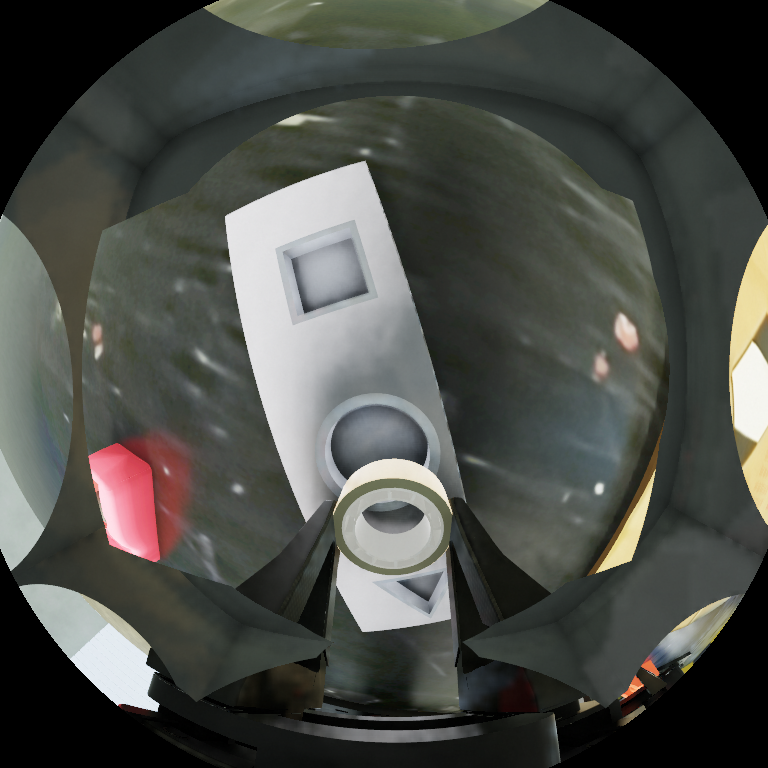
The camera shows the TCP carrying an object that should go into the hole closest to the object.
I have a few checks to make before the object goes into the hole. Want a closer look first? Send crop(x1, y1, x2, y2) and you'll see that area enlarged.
crop(260, 310, 560, 610)
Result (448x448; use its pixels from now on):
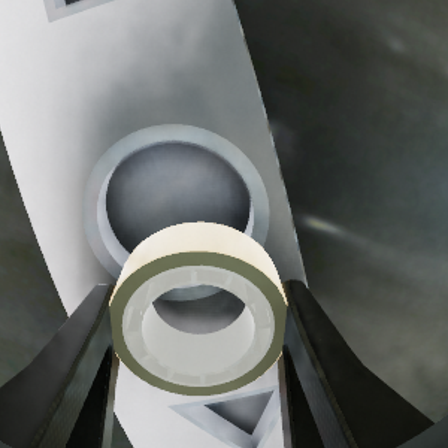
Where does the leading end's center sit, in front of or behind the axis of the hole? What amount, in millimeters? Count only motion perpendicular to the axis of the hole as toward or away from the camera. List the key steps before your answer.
Leading end at (199, 295), hole at (174, 218)
Gap along the axis ≈ 9.8 mm
Pushed straight in, it lands at (200, 278)
Its miss has a component of 56.2 px away from the viewer
Scale that way ≈ 3.28 px/mm
Offset = 56.2 / 3.28 = 17.1 mm
Final answer: 17.1 mm behind
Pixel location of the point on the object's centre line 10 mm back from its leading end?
(198, 315)
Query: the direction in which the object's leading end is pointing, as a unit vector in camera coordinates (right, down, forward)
[0.04, -0.09, 1.00]
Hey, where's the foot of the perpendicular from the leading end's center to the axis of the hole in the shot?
(170, 231)
